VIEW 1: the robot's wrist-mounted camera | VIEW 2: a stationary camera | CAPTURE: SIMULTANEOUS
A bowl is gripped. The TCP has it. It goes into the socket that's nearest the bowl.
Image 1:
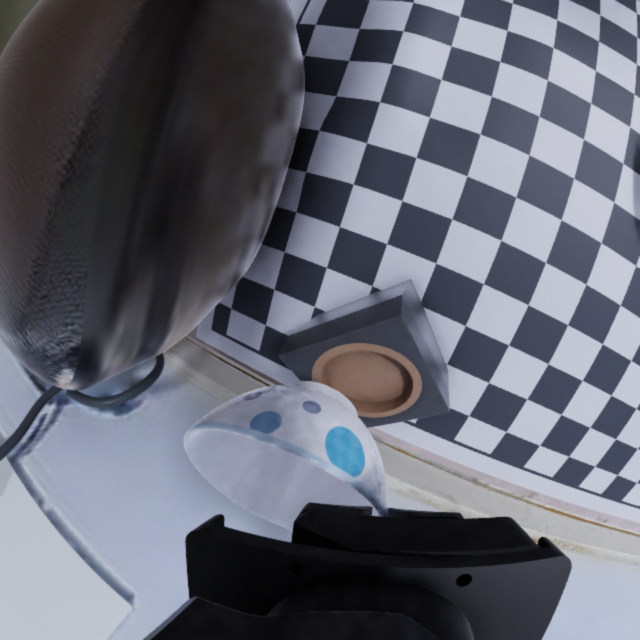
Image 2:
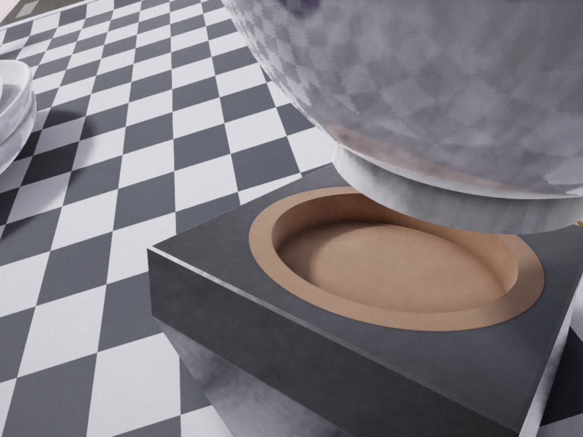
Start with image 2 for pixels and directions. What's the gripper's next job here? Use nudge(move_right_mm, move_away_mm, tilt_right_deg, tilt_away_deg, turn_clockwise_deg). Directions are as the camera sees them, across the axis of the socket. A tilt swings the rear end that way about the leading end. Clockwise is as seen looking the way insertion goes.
nudge(-11.5, 24.5, -2, 7, 0)
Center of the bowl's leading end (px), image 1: (319, 409)
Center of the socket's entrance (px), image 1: (365, 384)
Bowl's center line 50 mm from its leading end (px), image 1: (288, 474)
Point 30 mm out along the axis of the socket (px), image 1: (359, 419)
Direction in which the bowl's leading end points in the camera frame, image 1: [0.34, -0.55, 0.76]
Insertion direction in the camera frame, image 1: [0.23, -0.61, 0.76]
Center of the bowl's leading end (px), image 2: (455, 164)
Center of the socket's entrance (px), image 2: (390, 240)
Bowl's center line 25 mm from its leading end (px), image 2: (488, 39)
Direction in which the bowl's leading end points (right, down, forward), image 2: [-0.06, 0.84, 0.54]
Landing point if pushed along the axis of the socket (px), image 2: (427, 295)
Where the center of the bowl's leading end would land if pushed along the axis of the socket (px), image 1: (329, 373)
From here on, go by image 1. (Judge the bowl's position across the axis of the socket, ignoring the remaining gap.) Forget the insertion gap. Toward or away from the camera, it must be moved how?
Away from the camera
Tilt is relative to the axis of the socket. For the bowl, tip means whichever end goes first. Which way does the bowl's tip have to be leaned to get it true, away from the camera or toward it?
Toward
